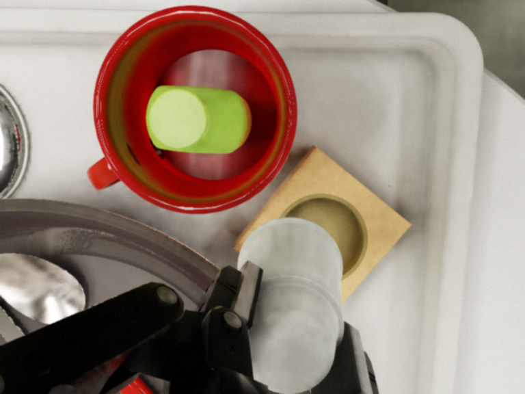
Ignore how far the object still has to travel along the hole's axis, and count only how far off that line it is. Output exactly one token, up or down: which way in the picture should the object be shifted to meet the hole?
down

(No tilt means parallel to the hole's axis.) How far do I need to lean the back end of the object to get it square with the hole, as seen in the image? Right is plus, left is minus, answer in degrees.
3.2°

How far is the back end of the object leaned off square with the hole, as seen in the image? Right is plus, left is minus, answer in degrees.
-3.2°

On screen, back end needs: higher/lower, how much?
Higher, 6.1°

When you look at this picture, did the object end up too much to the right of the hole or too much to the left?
left

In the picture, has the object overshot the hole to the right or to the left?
It has overshot to the left.

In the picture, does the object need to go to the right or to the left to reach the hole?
It needs to go to the right.
